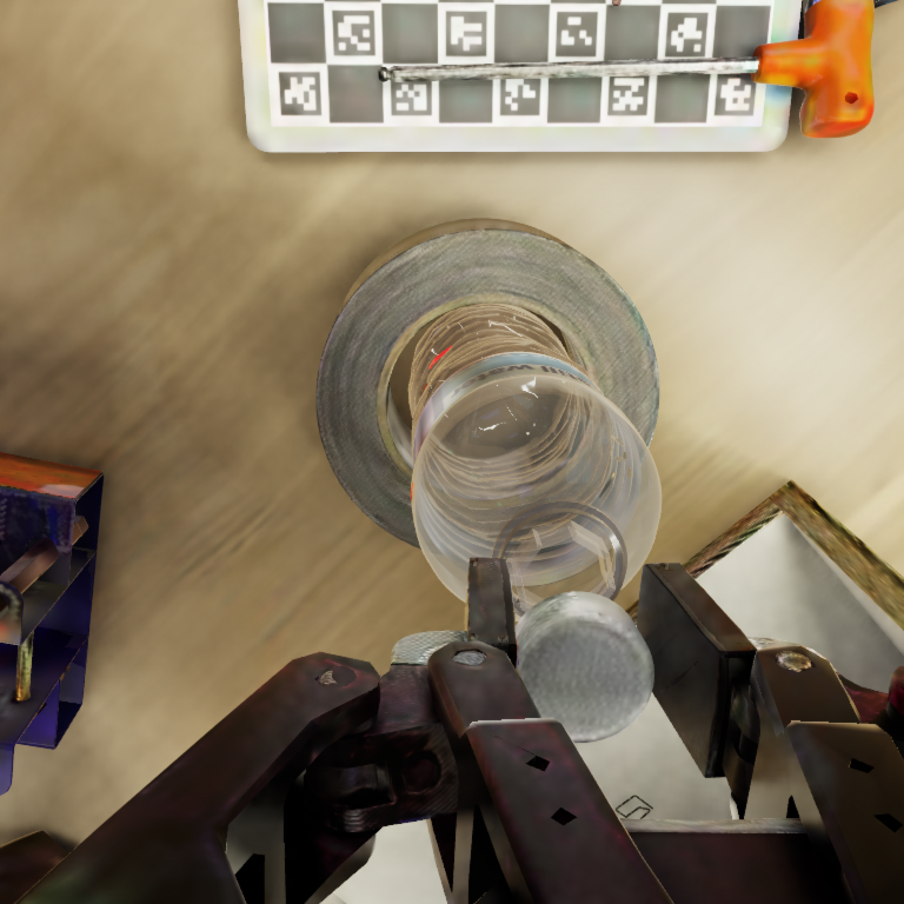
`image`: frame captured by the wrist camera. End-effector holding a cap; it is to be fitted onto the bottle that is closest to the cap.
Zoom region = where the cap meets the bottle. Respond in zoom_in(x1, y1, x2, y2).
zoom_in(480, 450, 750, 720)
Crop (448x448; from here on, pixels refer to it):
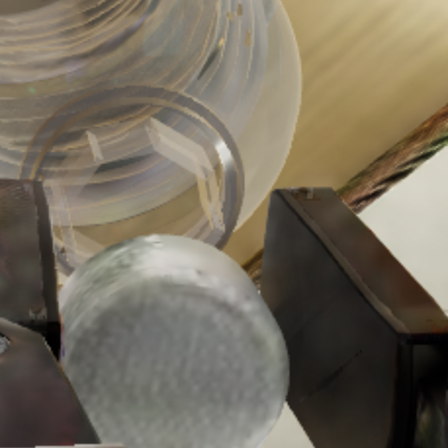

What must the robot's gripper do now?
Move the cap 2.6 mm to the right and 5.7 mm nearer to the camera. Then push it straight on.

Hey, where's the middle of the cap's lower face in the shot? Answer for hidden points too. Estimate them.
(156, 338)

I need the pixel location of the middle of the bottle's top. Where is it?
(140, 219)

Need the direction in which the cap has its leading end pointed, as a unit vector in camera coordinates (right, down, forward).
[-0.06, -0.29, 0.96]

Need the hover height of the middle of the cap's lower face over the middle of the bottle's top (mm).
17.5 mm

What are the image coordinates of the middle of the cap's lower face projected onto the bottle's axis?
(164, 290)

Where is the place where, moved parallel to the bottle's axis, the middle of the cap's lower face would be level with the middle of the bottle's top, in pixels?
(132, 263)

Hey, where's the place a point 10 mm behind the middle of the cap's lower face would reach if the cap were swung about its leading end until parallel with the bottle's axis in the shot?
(171, 388)
